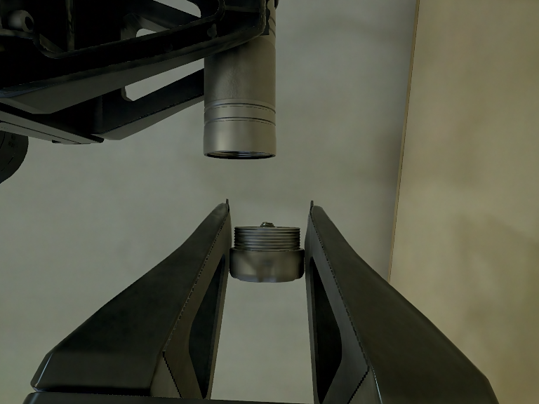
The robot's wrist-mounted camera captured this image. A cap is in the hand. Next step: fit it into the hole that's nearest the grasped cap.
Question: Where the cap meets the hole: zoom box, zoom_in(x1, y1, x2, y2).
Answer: zoom_in(190, 120, 390, 320)
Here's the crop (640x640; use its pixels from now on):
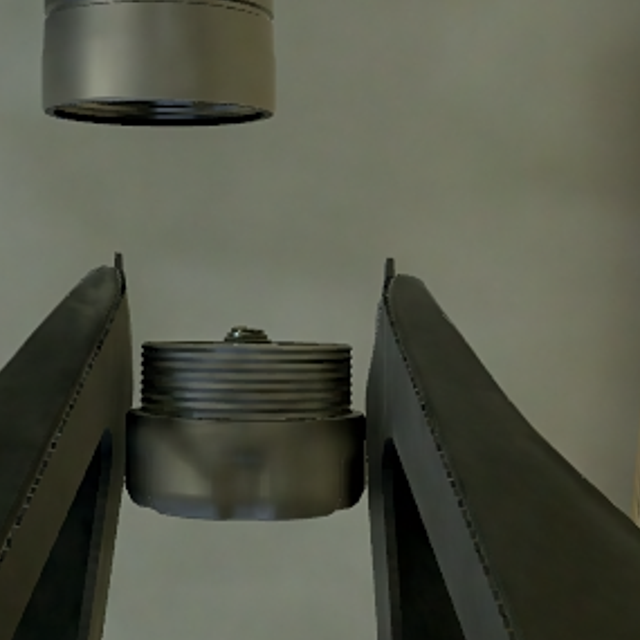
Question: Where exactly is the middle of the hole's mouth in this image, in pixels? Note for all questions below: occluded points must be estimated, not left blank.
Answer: [160, 114]
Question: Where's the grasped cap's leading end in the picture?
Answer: [247, 325]
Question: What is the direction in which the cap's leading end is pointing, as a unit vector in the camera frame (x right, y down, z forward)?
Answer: [0.01, -1.00, 0.06]
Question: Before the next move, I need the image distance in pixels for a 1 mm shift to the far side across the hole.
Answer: 1.1
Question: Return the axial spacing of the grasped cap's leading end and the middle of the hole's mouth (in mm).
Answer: 24
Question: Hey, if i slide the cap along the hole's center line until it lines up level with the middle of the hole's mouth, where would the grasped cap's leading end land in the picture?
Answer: [247, 111]
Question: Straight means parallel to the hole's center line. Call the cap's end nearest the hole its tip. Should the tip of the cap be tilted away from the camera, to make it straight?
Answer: No
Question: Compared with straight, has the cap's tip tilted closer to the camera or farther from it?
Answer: Farther from the camera.
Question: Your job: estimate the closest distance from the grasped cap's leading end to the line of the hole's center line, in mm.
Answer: 10
